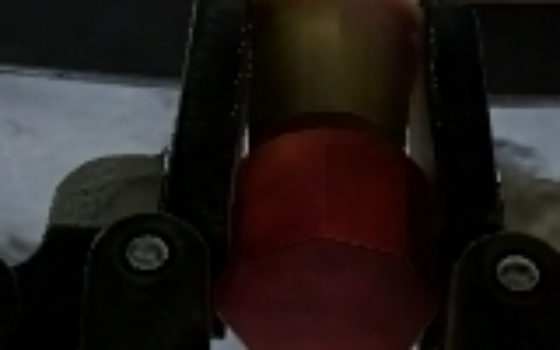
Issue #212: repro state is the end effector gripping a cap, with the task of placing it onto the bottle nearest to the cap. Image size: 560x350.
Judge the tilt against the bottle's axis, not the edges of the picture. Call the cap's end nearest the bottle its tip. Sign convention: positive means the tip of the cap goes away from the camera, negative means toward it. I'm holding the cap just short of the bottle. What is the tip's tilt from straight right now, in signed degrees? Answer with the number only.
-3
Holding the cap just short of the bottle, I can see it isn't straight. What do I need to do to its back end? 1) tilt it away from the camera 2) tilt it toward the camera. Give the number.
2
